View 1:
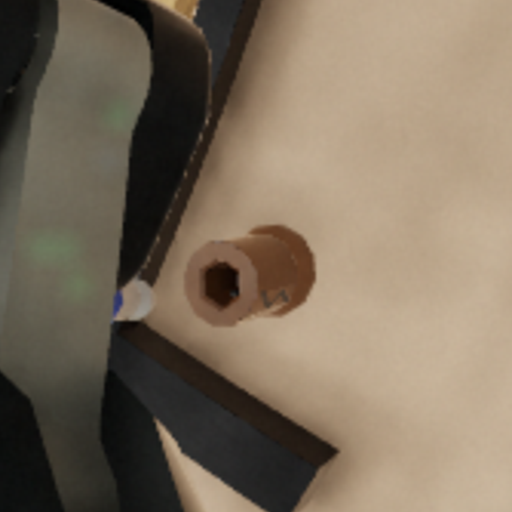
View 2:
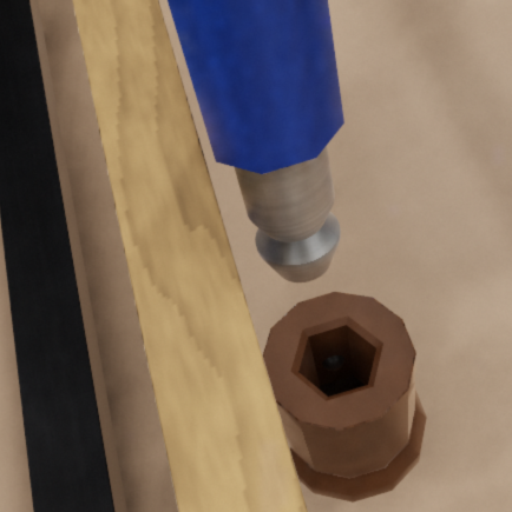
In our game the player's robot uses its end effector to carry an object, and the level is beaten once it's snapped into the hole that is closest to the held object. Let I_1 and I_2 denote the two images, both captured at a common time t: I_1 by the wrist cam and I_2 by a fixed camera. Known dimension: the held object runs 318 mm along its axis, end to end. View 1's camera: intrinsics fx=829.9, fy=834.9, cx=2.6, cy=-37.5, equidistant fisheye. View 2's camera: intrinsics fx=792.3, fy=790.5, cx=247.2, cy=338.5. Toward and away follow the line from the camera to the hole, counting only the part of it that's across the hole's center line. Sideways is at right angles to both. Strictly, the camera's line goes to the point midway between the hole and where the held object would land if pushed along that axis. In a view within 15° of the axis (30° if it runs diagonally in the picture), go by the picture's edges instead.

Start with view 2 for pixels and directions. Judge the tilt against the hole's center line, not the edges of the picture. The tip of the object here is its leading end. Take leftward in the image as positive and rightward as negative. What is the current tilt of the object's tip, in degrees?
-4°
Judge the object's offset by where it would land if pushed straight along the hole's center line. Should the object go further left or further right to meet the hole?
right
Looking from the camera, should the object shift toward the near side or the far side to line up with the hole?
Far side
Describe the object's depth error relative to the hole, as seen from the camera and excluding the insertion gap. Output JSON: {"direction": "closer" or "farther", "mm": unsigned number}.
{"direction": "closer", "mm": 2.2}
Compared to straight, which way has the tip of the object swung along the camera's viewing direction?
Toward the camera
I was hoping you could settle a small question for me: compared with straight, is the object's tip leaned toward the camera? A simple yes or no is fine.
Yes
